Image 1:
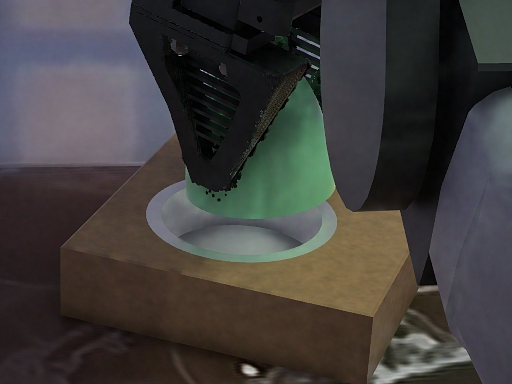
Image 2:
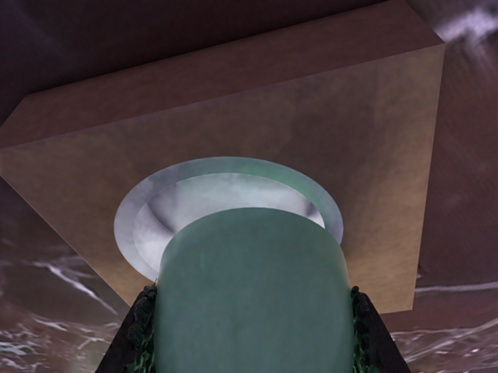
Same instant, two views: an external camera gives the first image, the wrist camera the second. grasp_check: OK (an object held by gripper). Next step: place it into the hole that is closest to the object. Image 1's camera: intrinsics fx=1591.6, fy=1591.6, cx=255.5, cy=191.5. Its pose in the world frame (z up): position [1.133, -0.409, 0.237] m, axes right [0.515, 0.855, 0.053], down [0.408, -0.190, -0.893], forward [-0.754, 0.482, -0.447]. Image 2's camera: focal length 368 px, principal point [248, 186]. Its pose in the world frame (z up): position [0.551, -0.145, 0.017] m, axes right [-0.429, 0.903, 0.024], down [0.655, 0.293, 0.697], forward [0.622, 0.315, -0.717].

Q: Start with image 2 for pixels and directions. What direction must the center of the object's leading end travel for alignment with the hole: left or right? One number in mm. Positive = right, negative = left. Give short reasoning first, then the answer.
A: Leading end at [252, 275], hole at [230, 243]
Gap along the axis ≈ 11.1 mm
Pushed straight in, it lands at [251, 248]
Its miss has a component of 21.7 px right
Scale that way ≈ 2.86 px/mm
Offset = 21.7 / 2.86 = 7.6 mm
Final answer: -7.6
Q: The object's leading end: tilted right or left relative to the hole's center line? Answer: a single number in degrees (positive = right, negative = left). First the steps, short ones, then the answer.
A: Leading end at [252, 275]
30 mm back along its center line: [254, 365]
If it were straight, that would be at [256, 371]
The difference has a component of 2.5 px left
At about 3.69 px/mm, that's 2.5 / 3.69 = 0.7 mm
Its tail end leans asin(0.7 / 30) = 1° that way, so its leading end points right
Final answer: 1
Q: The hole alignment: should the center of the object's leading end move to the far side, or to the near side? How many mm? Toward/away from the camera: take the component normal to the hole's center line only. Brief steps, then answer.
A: Image 2: leading end at [252, 275], hole at [230, 243]
Image 1: leading end at [260, 187], hole at [241, 215]
Let g be the gap along the axis, d the offset away from image 2's camera, and s the offset to the right in image 2
s ≈ 7.6 mm
In image 2 it looks 10.7 mm out along the axis: 0.8 g + 0.6 d - 0.02 s = 10.7
In image 1 it looks 11.9 mm out along the axis: 0.89 g - 0.25 d + 0.39 s = 11.9
Solving: g = 11.0 mm, d = 3.4 mm
Final answer: near side, 3.4 mm
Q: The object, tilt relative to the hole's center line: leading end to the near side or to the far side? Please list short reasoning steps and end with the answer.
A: Leading end at [252, 275]
30 mm back along its center line: [254, 365]
If it were straight, that would be at [256, 371]
The difference has a component of 4.7 px to the near side
At about 1.37 px/mm, that's 4.7 / 1.37 = 3.4 mm
Its tail end leans asin(3.4 / 30) = 7° that way, so its leading end points to the far side
Final answer: far side
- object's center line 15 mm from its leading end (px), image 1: [258, 153]
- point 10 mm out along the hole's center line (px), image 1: [243, 193]
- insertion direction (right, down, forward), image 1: [-0.05, 0.89, 0.45]
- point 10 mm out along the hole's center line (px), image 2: [229, 267]
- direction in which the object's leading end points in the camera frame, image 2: [0.00, -0.61, 0.79]
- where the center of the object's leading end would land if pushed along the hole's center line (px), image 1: [259, 211]
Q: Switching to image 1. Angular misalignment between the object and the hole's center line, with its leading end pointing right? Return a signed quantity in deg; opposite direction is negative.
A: 6
